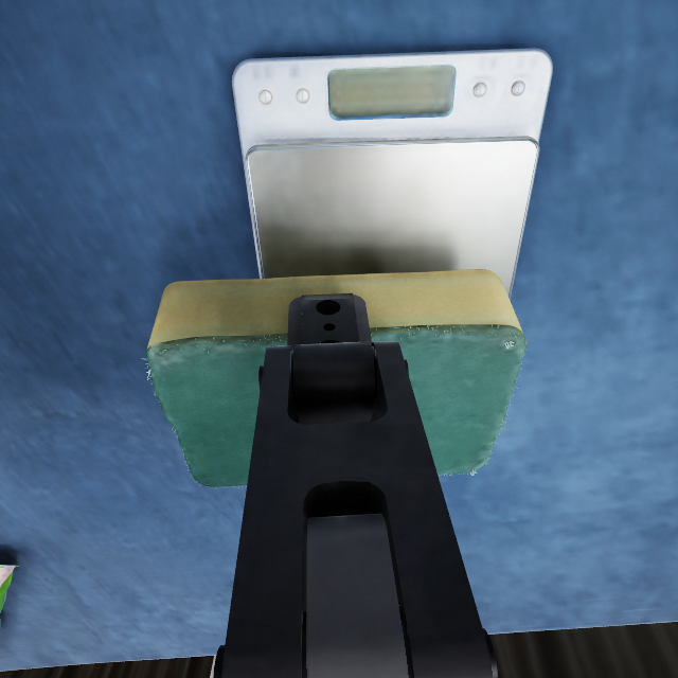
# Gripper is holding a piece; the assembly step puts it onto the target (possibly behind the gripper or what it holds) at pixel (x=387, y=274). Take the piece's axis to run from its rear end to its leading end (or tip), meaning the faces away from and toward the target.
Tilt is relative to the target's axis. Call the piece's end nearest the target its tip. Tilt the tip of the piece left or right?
Right
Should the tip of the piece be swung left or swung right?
It should be swung right.
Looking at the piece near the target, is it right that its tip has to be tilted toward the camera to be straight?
No
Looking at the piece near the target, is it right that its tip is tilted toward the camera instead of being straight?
Yes
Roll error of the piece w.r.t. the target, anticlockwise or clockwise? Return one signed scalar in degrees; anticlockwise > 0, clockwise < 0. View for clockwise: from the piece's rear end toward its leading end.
-1
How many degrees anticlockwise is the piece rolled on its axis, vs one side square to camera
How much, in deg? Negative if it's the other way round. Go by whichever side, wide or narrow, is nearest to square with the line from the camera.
-3
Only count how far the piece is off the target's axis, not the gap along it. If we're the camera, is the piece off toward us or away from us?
away from us
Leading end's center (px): (337, 356)
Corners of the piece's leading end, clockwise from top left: (159, 280), (508, 266), (471, 413), (204, 426)
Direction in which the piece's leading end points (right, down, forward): [-0.05, -0.64, 0.77]
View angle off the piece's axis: 42°
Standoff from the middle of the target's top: 2.9 cm
